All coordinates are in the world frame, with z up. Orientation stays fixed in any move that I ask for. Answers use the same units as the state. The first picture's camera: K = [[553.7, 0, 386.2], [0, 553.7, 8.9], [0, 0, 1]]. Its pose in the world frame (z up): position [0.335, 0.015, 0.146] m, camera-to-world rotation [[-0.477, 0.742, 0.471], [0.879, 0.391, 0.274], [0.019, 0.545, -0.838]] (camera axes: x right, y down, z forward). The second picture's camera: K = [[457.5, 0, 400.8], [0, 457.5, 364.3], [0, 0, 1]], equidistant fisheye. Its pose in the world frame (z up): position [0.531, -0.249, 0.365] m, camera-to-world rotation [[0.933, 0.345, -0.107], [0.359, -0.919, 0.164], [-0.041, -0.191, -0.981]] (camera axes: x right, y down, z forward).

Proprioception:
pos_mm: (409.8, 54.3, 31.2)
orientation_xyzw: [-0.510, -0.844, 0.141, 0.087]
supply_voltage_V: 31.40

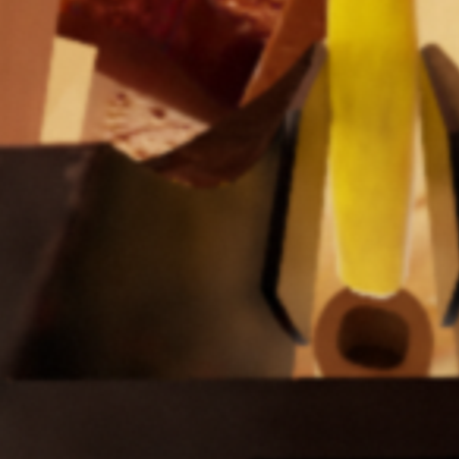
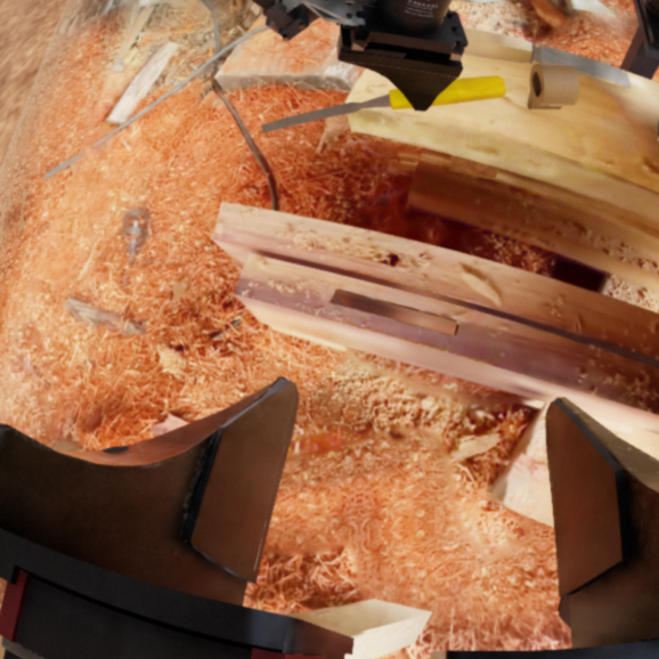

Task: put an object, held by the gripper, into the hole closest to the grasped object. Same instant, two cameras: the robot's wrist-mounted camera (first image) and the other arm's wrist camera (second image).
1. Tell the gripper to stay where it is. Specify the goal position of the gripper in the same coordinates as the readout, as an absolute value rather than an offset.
(409.8, 54.3, 31.2)
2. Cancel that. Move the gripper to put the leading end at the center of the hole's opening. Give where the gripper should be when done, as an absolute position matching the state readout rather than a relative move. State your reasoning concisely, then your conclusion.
Now at (409.8, 54.3, 31.2)
Move by (28.8, 15.2, 2.4)
x: 409.8 + 28.8 = 438.6
y: 54.3 + 15.2 = 69.5
z: 31.2 + 2.4 = 33.6
Final answer: (438.6, 69.5, 33.6)
